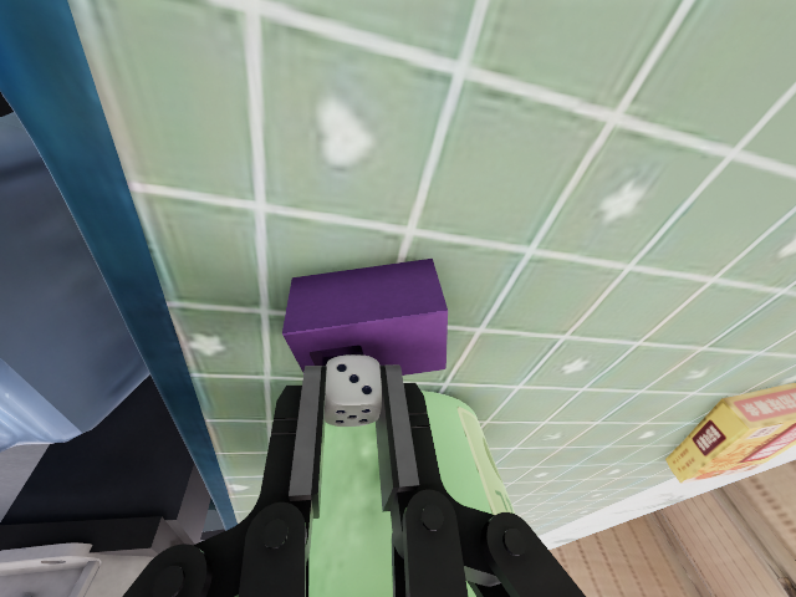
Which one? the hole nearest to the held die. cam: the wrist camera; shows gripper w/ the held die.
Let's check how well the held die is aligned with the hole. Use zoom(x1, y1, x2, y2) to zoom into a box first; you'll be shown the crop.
zoom(250, 290, 410, 450)
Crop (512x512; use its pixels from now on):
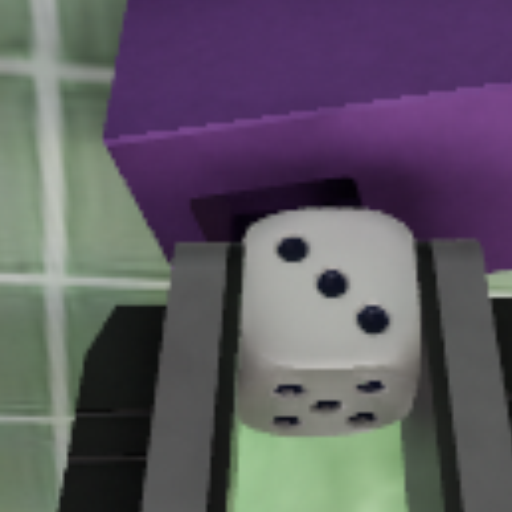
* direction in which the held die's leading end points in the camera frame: [-0.10, -0.75, 0.65]
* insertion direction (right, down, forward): [-0.11, -0.70, 0.71]
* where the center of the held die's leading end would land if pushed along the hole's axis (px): (325, 210)
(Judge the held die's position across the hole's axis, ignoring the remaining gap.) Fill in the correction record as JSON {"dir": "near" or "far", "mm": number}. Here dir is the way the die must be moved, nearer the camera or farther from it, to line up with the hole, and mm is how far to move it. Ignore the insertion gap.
{"dir": "far", "mm": 4}
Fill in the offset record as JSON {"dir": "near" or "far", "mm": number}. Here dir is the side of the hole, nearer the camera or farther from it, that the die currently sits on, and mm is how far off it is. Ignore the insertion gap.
{"dir": "near", "mm": 4}
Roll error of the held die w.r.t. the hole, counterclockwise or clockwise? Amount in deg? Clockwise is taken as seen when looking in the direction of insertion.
clockwise, 14°
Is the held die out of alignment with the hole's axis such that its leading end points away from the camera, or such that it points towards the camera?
towards
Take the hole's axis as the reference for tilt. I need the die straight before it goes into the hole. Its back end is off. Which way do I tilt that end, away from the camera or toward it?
Toward the camera.
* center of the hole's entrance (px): (288, 234)
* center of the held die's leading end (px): (325, 247)
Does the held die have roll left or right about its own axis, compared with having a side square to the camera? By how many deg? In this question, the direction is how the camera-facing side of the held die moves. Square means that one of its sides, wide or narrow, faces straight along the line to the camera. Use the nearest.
right, 4°
